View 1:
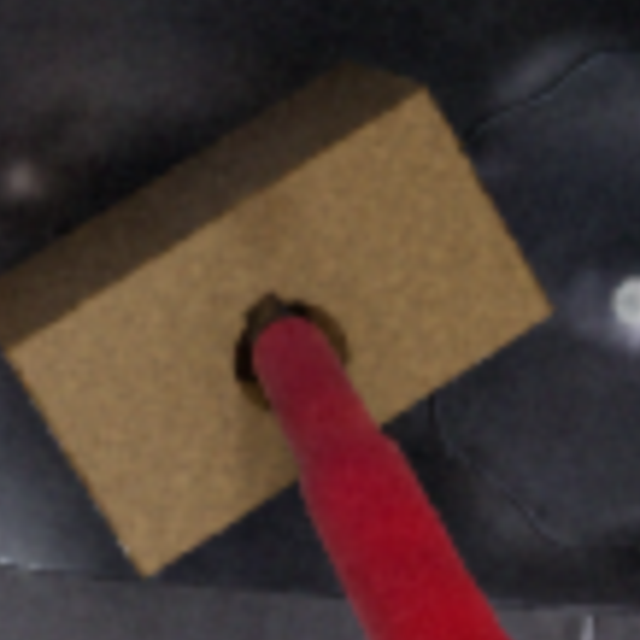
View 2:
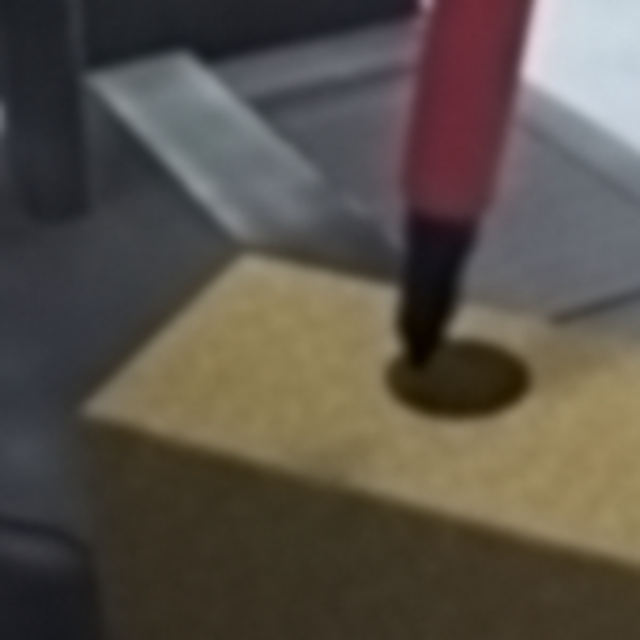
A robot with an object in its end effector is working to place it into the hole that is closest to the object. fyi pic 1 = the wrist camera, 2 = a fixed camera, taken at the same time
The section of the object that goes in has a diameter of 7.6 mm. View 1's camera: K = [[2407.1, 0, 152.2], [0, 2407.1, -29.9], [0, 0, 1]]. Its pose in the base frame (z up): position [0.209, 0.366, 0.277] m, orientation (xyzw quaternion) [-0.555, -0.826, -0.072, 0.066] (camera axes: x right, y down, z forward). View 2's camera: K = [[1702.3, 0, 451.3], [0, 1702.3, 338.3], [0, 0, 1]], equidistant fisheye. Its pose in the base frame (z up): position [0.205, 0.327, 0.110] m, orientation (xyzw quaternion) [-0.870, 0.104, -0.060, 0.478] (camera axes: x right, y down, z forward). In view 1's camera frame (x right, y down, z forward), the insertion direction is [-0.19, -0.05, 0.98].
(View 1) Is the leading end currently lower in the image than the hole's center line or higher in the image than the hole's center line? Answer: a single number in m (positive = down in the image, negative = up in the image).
-0.0075

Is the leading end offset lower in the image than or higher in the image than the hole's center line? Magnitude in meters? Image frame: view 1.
0.0075 m higher

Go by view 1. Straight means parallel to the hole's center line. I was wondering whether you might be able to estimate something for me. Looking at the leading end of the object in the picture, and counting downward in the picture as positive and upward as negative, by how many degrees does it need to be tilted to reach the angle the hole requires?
+8°

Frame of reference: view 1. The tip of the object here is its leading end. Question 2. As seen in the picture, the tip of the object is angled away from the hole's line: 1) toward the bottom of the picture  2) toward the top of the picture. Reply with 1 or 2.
2

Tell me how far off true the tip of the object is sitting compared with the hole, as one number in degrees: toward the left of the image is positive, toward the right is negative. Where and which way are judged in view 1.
-4°

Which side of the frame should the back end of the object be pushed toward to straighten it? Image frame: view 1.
Right
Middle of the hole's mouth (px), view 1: (292, 359)
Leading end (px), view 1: (263, 302)
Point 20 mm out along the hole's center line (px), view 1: (341, 401)
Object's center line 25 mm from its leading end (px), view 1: (305, 389)
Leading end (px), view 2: (417, 368)
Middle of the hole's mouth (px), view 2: (457, 377)
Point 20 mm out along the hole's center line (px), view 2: (459, 166)
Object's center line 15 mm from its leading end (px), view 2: (448, 199)
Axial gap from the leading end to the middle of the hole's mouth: 0.0063 m
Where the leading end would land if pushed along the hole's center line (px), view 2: (418, 433)
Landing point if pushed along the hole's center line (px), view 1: (249, 291)

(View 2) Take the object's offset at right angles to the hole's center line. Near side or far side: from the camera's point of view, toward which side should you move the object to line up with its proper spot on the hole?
Far side
